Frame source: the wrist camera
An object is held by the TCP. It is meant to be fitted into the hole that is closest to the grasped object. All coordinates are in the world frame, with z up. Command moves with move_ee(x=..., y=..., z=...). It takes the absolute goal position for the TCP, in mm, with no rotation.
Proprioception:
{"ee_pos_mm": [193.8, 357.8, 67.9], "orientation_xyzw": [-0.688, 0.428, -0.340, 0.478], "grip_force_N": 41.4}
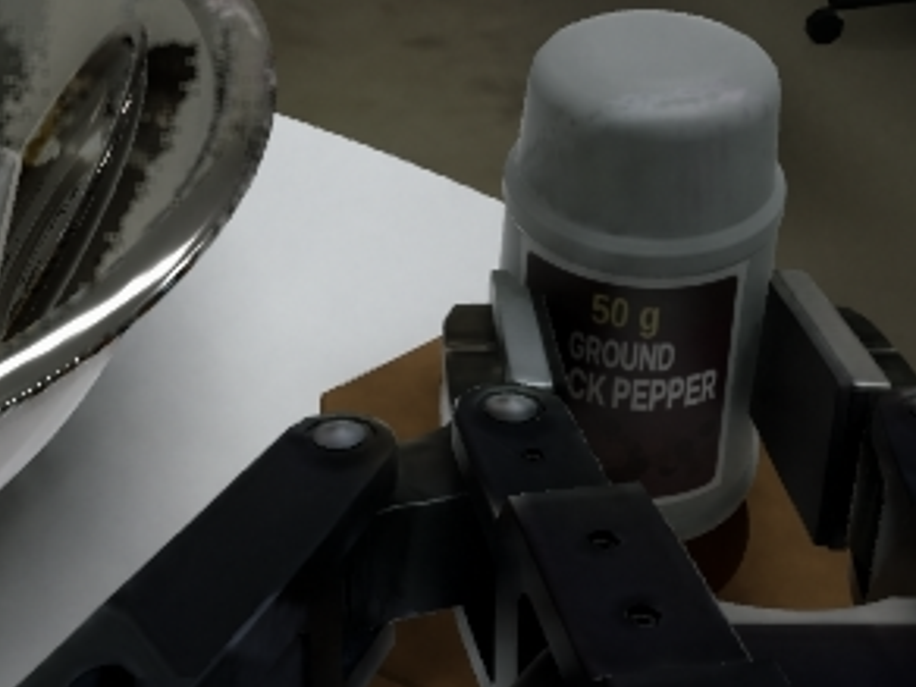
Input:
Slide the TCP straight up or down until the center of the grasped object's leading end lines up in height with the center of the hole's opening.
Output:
move_ee(x=193.8, y=357.8, z=63.0)

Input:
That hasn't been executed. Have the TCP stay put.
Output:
move_ee(x=193.8, y=357.8, z=67.9)

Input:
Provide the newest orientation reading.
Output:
[-0.688, 0.428, -0.340, 0.478]
